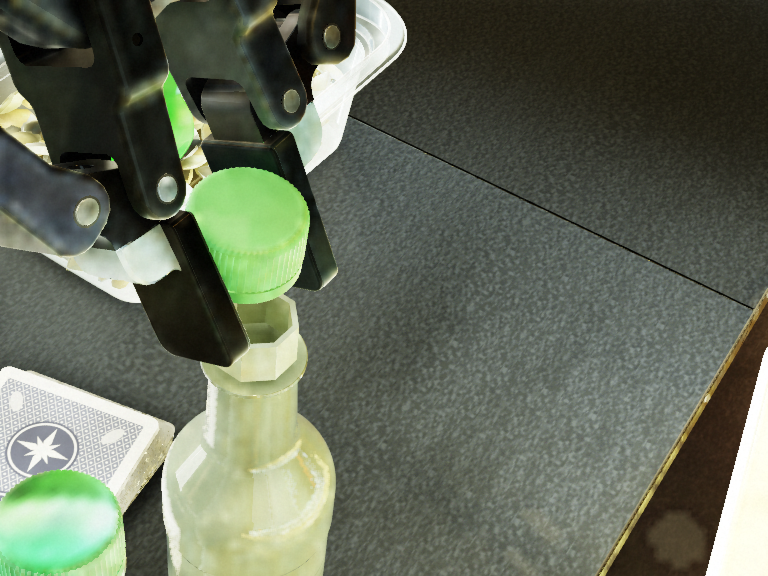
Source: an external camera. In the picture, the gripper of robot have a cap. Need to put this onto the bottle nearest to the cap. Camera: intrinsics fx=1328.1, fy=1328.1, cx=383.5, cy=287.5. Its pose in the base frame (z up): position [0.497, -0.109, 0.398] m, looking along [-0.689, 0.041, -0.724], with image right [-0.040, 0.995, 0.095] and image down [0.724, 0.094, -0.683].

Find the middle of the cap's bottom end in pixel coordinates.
(242, 257)
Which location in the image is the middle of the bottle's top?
(255, 316)
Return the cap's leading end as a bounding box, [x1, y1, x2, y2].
[181, 213, 301, 304]
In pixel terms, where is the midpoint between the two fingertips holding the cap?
(257, 312)
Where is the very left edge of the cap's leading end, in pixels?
(181, 252)
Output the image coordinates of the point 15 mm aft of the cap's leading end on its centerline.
(248, 210)
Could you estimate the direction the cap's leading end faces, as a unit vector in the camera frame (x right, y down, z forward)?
[-0.17, 0.63, 0.75]
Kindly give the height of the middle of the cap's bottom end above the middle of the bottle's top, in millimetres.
27.1 mm
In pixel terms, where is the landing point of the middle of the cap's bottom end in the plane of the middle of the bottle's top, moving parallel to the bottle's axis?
(240, 339)
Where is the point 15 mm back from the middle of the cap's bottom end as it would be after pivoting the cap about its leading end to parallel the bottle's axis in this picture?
(243, 207)
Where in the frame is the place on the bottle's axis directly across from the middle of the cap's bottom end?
(258, 234)
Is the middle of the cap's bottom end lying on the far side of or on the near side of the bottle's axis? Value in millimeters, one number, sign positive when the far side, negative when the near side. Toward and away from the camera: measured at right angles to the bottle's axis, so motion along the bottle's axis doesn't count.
-7.4
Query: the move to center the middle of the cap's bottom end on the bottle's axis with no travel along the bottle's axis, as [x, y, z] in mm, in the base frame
[-7.6, 2.8, 0.0]
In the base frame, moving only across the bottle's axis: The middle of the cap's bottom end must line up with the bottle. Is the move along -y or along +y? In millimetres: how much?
+y, 2.8 mm
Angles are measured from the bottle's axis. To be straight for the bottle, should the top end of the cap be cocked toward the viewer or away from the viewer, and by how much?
Away from the viewer, 3°
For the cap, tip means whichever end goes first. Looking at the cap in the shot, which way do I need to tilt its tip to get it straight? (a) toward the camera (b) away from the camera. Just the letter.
a
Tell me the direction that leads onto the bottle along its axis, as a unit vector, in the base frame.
[0.00, 0.00, -1.00]
